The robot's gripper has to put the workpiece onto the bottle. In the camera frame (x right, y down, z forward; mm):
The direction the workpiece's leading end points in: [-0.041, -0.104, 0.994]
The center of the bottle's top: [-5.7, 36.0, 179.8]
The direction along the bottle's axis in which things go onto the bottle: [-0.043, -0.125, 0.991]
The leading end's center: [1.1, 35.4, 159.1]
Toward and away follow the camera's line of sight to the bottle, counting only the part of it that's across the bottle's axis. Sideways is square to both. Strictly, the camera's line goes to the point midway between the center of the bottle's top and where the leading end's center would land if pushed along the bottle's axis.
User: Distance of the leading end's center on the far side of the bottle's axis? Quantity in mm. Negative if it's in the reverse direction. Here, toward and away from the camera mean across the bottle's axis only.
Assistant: -2.6
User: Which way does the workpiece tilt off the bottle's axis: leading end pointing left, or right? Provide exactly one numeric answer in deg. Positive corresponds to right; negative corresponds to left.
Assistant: 0
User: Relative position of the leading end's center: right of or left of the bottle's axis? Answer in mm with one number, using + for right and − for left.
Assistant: 6.2
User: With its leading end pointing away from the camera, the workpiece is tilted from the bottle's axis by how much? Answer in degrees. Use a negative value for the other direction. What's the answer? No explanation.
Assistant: 1
